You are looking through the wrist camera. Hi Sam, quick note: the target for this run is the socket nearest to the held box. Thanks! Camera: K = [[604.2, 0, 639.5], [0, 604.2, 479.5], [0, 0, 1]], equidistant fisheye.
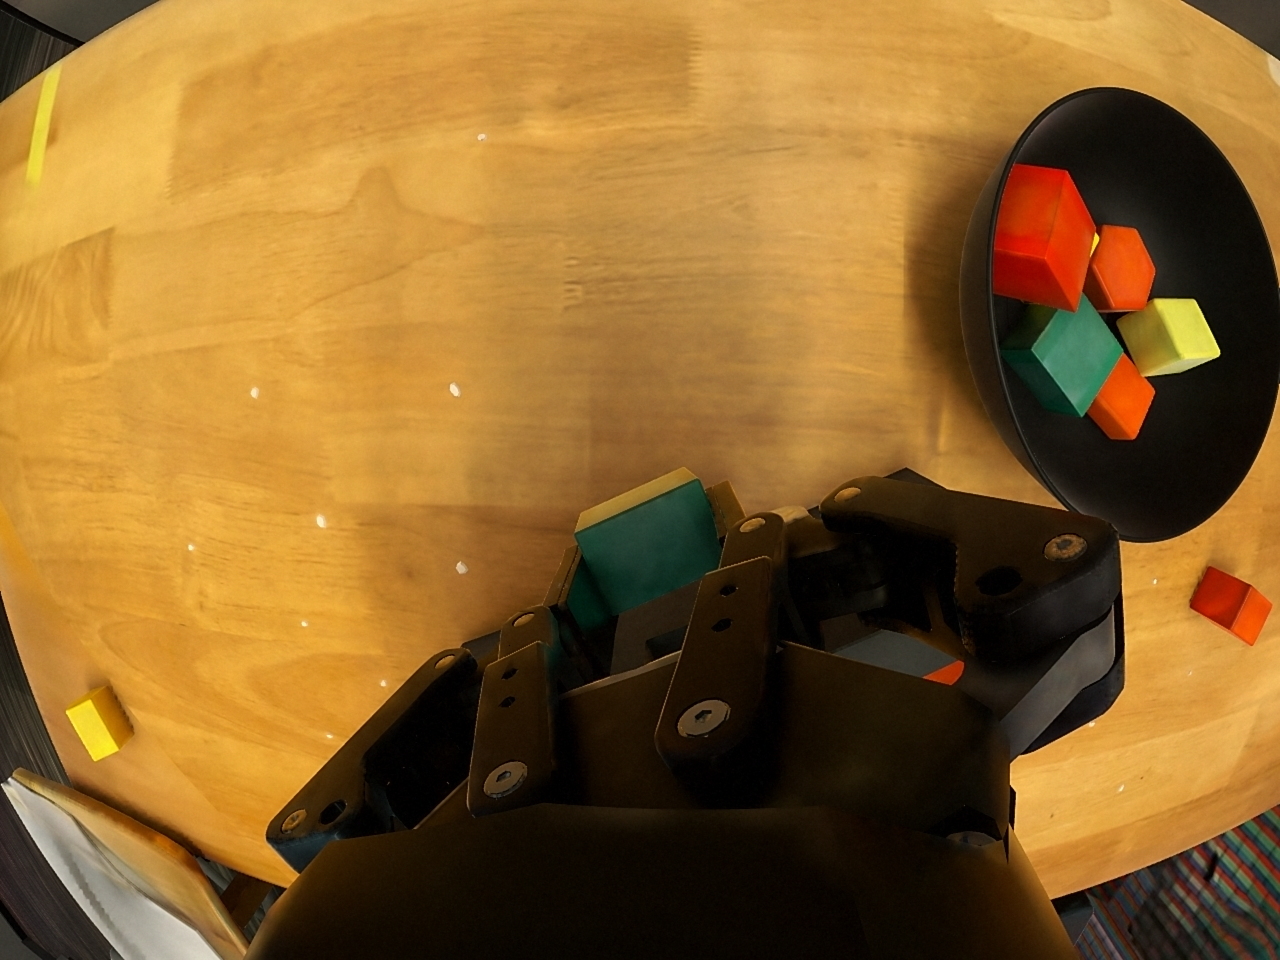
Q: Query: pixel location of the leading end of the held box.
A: (668, 574)
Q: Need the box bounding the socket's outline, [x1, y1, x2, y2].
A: [640, 600, 766, 694]
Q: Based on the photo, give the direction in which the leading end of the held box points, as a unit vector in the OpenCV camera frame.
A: [0.41, 0.90, 0.12]
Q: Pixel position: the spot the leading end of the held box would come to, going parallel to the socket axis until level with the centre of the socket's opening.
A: (700, 646)
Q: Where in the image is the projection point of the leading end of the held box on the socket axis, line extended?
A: (667, 573)
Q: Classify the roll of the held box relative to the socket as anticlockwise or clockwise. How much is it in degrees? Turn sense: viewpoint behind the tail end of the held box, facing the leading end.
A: 6.6° anticlockwise
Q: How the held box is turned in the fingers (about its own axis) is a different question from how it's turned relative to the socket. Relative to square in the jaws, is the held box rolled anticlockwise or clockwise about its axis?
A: Anticlockwise
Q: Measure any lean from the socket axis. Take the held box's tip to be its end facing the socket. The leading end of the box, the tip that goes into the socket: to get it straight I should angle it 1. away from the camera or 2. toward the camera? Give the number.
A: 1
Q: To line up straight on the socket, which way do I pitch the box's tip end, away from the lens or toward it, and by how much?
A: Away from the lens, 2.8°
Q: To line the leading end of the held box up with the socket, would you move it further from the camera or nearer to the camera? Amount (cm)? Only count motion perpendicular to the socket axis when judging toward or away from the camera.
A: 0.10 cm further
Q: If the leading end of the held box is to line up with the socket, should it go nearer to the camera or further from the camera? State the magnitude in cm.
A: 0.10 cm further
